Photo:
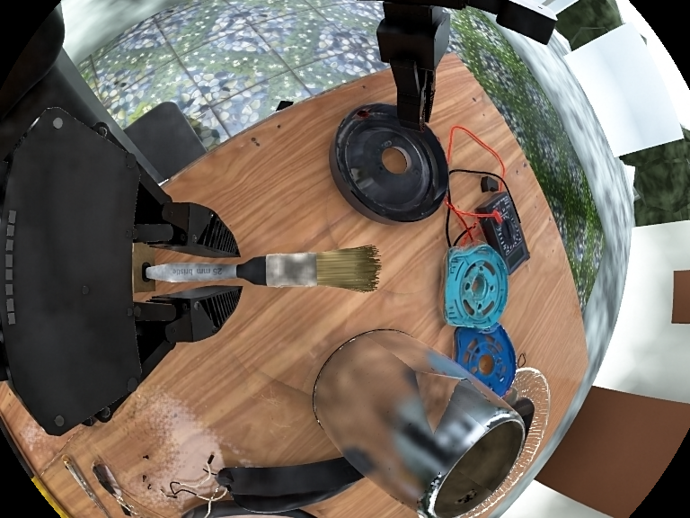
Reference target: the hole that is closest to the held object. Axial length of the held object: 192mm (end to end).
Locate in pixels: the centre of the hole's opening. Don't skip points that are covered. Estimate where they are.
(146, 272)

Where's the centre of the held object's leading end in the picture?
(148, 272)

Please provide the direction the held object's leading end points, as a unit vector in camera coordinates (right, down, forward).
[-1.00, 0.03, 0.09]

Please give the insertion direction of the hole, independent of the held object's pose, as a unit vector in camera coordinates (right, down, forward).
[-0.98, 0.05, 0.20]

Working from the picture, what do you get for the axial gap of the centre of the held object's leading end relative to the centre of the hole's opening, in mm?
3 mm

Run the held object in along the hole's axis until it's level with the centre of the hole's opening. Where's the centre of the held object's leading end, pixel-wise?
(146, 272)

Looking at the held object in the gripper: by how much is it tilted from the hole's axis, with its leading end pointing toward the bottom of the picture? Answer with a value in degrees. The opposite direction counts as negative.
-1

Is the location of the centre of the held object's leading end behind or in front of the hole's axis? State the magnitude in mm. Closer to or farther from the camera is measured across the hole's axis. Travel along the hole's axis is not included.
0 mm

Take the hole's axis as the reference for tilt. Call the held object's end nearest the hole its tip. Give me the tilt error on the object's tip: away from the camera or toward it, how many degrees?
Toward the camera, 6°

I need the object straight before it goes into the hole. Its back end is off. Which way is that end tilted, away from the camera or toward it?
Away from the camera.

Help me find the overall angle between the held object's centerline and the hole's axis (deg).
6 degrees
